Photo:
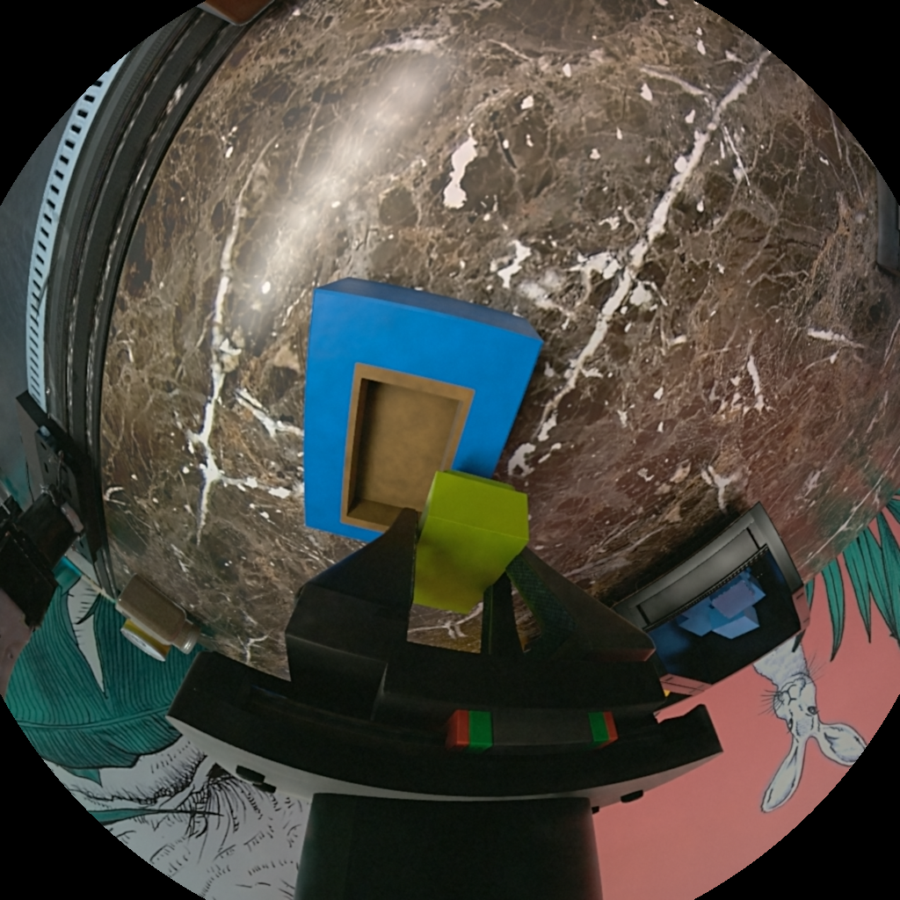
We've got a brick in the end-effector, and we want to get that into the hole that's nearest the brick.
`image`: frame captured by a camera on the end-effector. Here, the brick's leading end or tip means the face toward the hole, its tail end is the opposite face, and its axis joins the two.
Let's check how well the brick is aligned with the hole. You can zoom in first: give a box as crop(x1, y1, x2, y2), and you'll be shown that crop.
crop(280, 290, 660, 670)
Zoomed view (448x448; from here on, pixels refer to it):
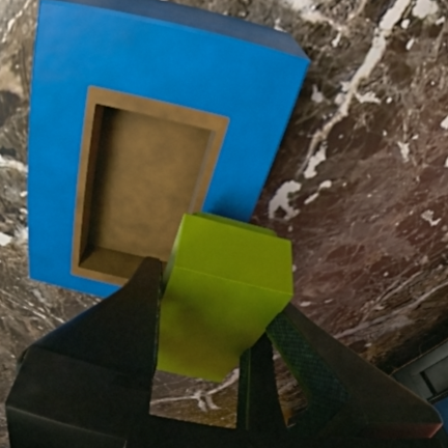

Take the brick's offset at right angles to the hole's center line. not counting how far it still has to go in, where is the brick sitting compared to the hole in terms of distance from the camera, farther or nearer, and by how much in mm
farther, 16.3 mm

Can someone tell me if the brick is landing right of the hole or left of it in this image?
It's landing right of it.

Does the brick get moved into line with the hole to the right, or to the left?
left

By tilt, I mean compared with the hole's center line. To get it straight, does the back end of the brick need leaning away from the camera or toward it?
Toward the camera

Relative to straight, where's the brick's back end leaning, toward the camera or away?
It's leaning away from the camera.

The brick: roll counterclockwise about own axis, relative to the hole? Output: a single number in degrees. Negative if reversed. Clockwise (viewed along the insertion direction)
-1

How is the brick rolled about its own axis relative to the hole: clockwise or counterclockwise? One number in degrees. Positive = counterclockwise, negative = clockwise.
-1

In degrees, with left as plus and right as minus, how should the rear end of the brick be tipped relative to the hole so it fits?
-3°

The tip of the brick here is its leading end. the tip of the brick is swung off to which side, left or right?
right

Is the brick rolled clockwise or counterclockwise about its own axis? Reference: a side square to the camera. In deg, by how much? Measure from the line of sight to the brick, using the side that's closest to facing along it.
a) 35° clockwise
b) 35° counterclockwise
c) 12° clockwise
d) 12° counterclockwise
c

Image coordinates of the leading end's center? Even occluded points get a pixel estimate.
(210, 276)

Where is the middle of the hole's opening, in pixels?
(136, 208)

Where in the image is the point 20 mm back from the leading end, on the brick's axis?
(203, 327)

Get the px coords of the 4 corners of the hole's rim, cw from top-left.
(95, 102), (216, 131), (169, 288), (77, 267)

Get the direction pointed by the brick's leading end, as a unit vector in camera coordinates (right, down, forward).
[0.11, -0.65, 0.75]

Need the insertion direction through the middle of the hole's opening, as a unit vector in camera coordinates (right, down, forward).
[0.04, -0.55, 0.84]

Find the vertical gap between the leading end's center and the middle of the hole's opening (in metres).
0.0104 m

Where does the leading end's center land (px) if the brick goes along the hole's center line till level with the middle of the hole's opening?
(210, 256)
